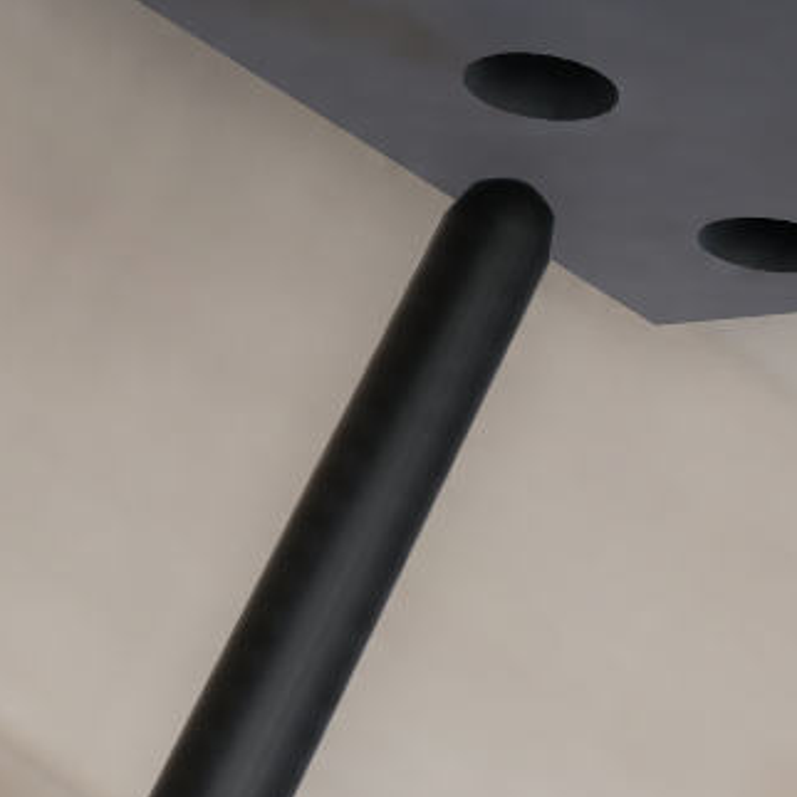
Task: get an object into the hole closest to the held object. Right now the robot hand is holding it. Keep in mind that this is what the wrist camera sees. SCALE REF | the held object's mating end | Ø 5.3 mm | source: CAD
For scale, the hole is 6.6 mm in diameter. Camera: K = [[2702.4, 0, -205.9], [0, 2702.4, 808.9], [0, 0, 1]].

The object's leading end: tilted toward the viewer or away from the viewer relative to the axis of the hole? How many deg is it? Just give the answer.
3 degrees away
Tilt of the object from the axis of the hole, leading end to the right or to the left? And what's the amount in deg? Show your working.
Leading end at (519, 189)
20 mm back along its center line: (317, 604)
If it were straight, that would be at (415, 641)
The difference has a component of 103.5 px to the left
At about 24.44 px/mm, that's 103.5 / 24.44 = 4.2 mm
Its tail end leans asin(4.2 / 20) = 12° that way, so its leading end points to the right
So: 12 degrees right
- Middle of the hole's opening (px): (540, 87)
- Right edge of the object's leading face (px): (568, 208)
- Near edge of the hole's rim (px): (547, 54)
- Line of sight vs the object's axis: 66 degrees
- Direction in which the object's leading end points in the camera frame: [0.45, -0.89, 0.10]
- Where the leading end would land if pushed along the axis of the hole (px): (543, 86)
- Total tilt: 13 degrees
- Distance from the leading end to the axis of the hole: 0.2 mm
